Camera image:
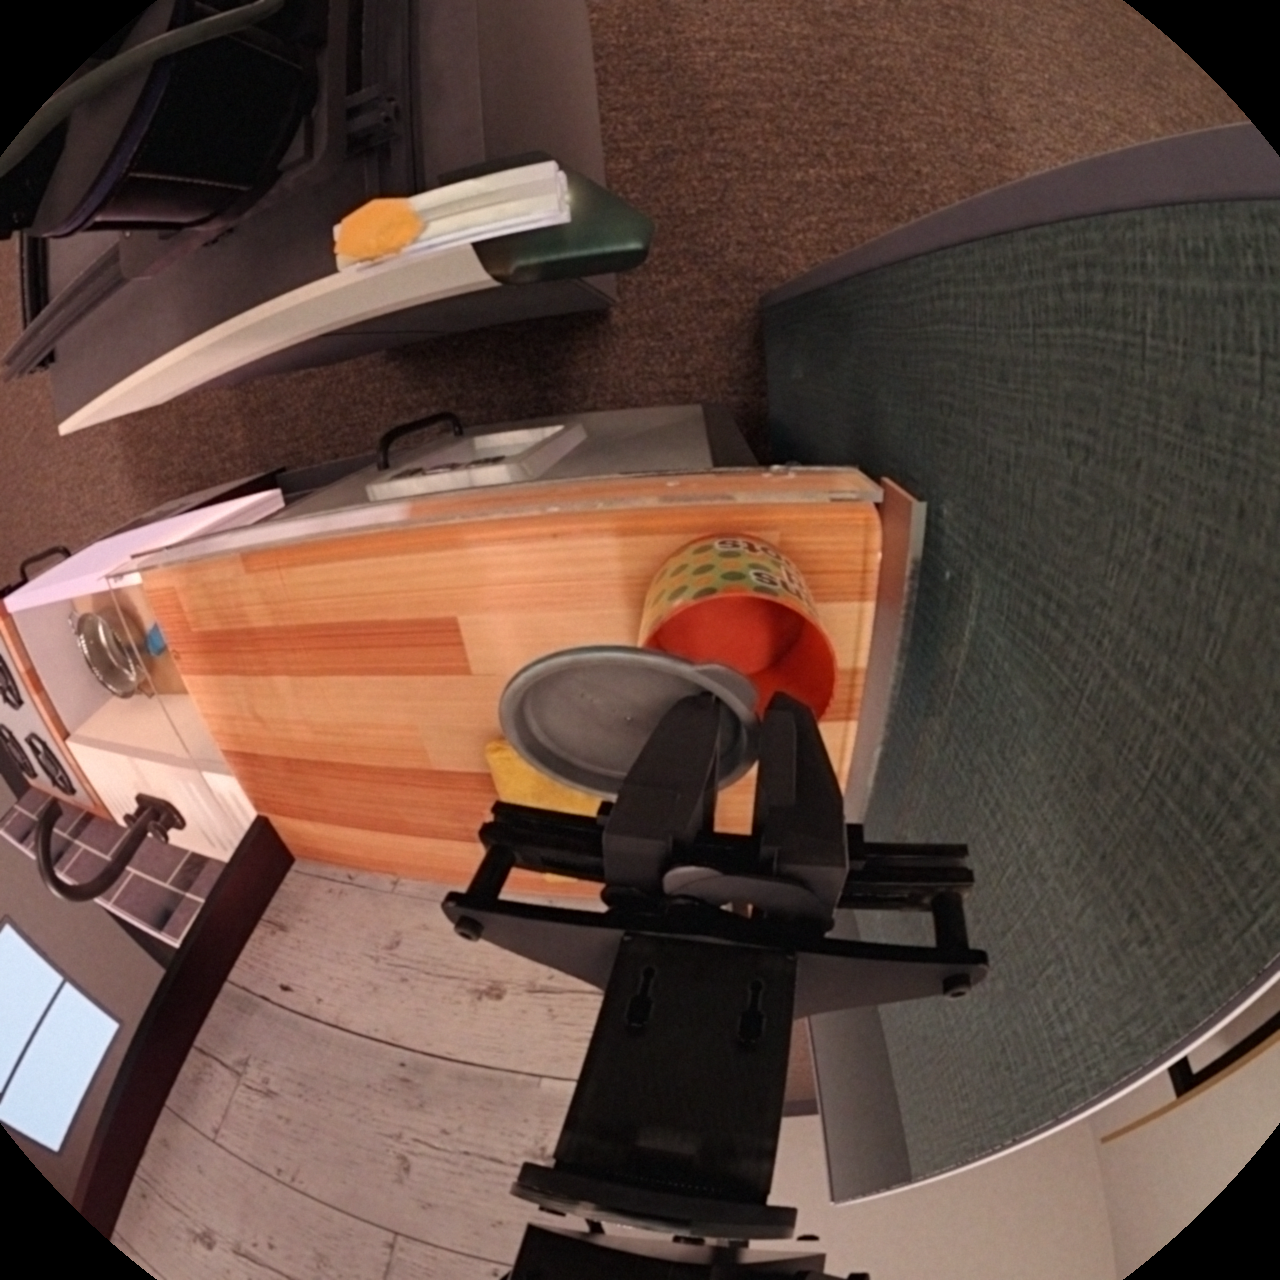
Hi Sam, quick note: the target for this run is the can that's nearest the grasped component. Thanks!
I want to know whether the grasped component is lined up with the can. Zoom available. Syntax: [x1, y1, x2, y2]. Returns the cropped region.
[200, 330, 940, 1070]
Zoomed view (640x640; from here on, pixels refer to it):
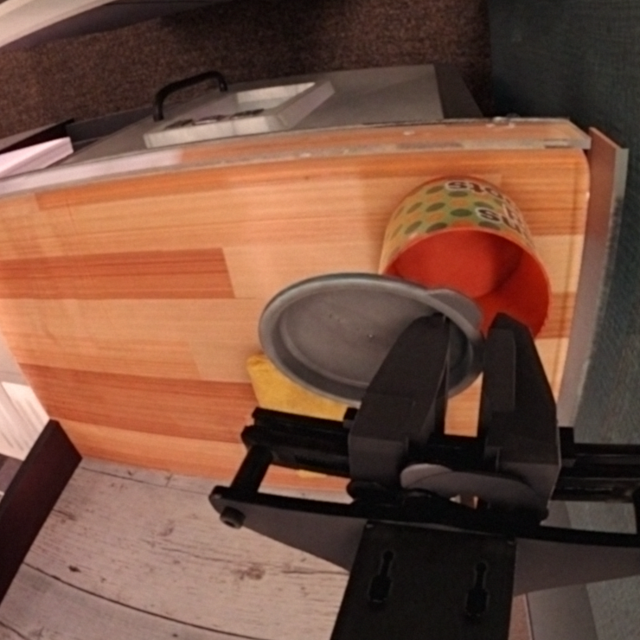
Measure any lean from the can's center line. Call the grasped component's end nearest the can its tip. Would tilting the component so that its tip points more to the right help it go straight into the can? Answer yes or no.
no
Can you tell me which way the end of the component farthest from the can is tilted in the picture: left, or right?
Left
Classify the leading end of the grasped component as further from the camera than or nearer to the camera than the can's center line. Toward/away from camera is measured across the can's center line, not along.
nearer
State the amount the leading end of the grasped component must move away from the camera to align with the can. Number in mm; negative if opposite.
8.6
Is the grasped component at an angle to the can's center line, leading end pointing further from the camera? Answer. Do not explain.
no
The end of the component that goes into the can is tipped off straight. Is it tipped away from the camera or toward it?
toward
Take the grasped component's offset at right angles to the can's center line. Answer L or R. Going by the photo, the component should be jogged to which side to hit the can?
R
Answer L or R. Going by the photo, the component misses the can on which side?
L
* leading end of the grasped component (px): [373, 338]
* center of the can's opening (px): [463, 309]
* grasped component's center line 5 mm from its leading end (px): [370, 351]
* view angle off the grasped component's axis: 55°
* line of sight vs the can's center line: 35°
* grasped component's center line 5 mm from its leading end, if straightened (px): [371, 348]
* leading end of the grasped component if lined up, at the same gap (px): [468, 363]
